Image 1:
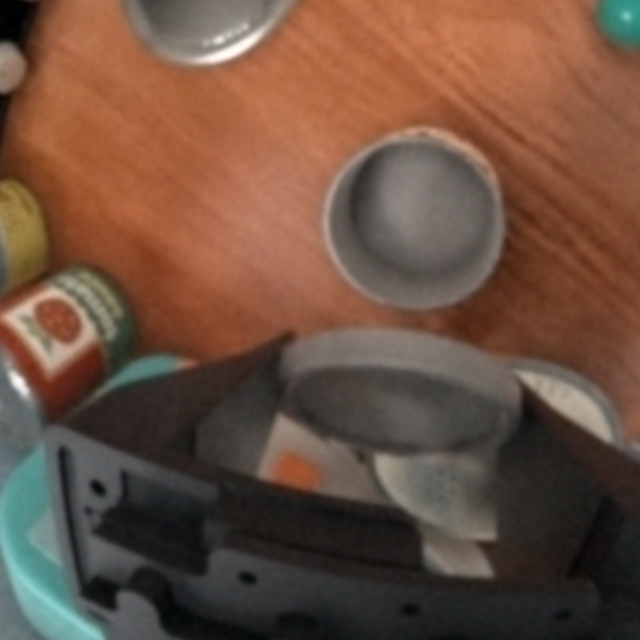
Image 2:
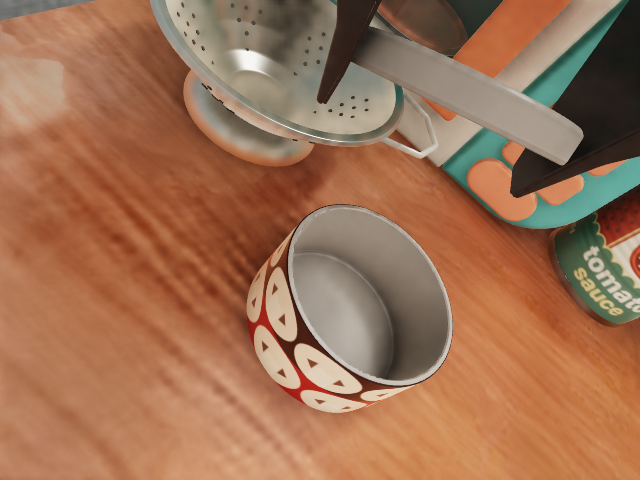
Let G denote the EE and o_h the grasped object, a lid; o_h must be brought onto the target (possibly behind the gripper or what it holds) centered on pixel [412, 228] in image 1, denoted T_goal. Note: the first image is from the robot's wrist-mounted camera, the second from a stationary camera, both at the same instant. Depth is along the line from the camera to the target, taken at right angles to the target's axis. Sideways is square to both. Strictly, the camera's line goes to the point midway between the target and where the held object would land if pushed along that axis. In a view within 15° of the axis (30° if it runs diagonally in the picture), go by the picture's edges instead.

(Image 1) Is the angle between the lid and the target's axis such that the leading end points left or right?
Left

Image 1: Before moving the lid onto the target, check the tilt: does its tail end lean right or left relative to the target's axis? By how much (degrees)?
8° right

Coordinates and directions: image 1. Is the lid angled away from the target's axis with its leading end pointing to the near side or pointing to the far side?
Near side

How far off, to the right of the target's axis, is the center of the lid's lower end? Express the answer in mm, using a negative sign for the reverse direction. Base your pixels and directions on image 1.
11.9

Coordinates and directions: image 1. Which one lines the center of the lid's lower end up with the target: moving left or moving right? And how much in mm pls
11.9 mm left

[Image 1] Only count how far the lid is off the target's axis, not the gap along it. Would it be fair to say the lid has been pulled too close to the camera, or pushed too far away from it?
pushed

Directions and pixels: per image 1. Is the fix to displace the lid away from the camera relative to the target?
No
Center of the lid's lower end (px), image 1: (398, 391)
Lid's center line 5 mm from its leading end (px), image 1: (396, 407)
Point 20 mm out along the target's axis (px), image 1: (403, 247)
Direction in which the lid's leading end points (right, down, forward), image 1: [0.11, -0.72, 0.69]
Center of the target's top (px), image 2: (376, 286)
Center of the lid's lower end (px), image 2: (451, 111)
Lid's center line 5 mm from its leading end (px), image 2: (460, 94)
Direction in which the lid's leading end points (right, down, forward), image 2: [-0.41, 0.84, 0.35]
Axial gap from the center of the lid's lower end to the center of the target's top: 45.5 mm
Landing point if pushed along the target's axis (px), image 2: (362, 201)
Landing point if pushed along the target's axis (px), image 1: (418, 317)

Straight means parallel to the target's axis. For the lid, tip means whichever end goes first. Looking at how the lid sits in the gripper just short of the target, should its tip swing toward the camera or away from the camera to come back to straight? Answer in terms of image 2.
Its tip should swing 22° away from the camera.

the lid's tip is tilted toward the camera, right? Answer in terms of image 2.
yes
